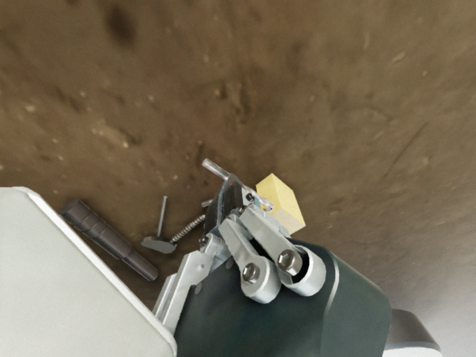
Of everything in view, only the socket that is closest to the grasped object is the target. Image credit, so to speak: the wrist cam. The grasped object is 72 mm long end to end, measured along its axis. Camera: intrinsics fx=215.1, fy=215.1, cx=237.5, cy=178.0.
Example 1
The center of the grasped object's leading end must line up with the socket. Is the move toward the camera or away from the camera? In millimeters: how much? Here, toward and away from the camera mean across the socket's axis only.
away, 2 mm
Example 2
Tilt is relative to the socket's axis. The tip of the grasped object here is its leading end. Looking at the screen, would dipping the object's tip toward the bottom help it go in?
Yes
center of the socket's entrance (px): (269, 208)
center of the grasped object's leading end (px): (270, 206)
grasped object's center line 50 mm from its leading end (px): (227, 177)
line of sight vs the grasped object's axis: 51.0°
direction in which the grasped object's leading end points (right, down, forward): [0.73, 0.50, 0.47]
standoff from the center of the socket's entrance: 2 mm
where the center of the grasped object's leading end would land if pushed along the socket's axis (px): (272, 207)
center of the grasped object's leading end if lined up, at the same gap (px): (268, 207)
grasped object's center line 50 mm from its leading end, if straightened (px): (229, 175)
